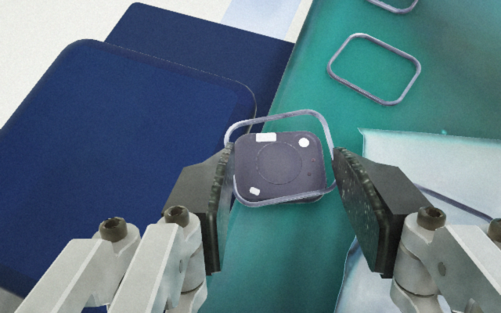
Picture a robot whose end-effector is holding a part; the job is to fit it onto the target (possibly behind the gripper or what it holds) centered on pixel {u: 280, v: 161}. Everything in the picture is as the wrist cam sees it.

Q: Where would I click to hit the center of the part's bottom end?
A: [280, 157]
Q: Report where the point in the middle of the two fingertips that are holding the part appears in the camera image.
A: [282, 152]
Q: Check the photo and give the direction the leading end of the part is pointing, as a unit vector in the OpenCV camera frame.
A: [0.03, 0.30, 0.95]
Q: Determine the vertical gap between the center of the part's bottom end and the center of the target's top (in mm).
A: 12 mm
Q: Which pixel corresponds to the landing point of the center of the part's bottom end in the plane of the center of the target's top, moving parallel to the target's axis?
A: [279, 168]
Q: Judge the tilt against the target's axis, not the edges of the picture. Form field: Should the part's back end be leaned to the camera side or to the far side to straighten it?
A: The back end should be leaned 6.5° to the far side.
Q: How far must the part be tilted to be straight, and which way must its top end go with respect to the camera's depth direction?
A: 6.5 degrees, top end away from the camera
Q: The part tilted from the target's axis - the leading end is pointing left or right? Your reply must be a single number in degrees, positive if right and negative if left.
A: -1.2
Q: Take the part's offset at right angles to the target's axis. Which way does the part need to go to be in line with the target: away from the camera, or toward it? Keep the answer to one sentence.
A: It needs to go away from the camera.
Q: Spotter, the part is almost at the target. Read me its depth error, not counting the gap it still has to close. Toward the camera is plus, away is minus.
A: +3 mm
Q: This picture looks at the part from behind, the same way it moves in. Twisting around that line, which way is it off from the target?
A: Counterclockwise.
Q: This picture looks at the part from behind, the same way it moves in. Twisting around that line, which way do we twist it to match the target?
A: Clockwise.
